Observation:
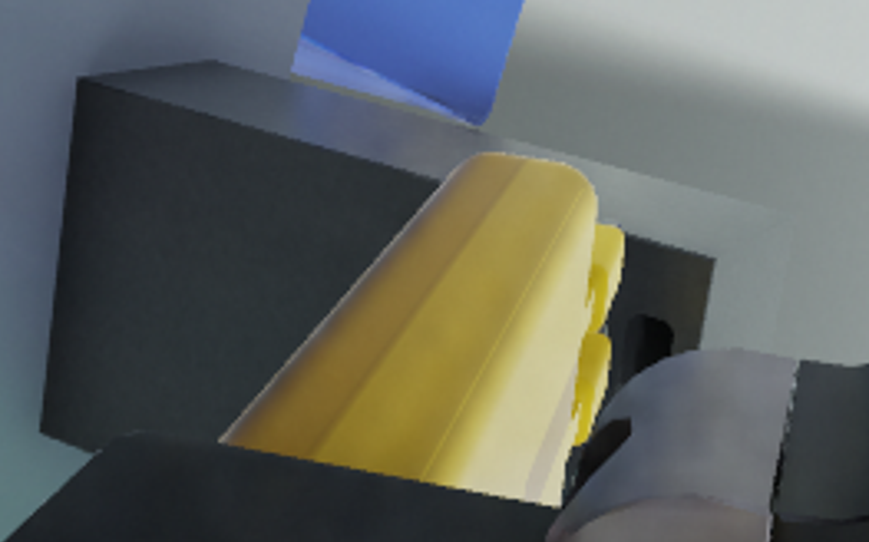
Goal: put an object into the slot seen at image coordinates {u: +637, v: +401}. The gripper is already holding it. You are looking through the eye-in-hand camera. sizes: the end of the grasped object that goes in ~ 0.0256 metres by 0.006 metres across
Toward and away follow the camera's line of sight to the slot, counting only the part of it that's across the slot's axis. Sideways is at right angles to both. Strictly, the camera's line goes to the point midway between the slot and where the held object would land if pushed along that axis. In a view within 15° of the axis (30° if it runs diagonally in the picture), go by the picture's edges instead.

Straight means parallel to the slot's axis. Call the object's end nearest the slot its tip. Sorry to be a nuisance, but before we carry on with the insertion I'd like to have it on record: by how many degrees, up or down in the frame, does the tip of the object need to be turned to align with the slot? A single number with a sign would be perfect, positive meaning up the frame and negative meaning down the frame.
-14°

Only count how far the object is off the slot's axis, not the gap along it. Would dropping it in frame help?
Yes

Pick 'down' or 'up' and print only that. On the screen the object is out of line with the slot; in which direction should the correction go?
down

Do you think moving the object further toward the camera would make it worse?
Yes

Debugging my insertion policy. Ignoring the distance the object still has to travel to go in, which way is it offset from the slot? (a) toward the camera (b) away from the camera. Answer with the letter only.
a

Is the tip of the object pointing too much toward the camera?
No
